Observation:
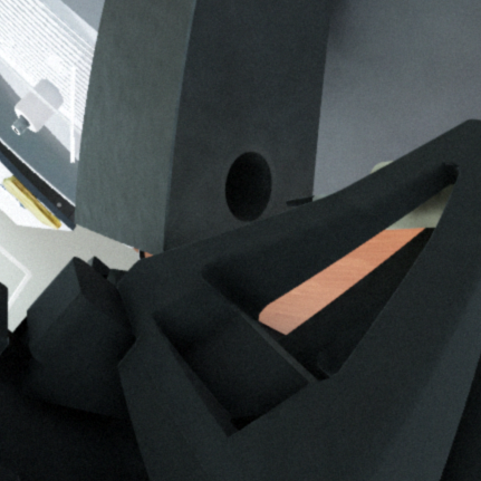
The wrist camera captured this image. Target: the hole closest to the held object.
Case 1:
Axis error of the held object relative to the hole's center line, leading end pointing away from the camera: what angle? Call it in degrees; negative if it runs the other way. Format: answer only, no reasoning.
+7
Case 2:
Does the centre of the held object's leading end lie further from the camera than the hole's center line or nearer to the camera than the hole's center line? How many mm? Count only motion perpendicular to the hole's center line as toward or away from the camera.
Nearer, 3.6 mm
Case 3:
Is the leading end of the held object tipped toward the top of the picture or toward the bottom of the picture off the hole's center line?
Down
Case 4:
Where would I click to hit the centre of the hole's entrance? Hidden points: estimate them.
(249, 186)
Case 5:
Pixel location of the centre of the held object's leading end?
(287, 203)
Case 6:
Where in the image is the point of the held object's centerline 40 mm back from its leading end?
(420, 192)
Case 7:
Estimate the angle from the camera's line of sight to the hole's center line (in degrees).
49°
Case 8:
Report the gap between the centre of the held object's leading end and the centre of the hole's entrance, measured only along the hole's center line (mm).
17.5 mm
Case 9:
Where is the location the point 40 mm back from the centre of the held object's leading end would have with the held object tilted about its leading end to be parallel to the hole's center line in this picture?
(428, 221)
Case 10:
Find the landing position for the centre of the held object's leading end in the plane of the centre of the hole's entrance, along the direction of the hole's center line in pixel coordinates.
(240, 195)
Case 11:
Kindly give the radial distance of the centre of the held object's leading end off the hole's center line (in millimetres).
4.8 mm
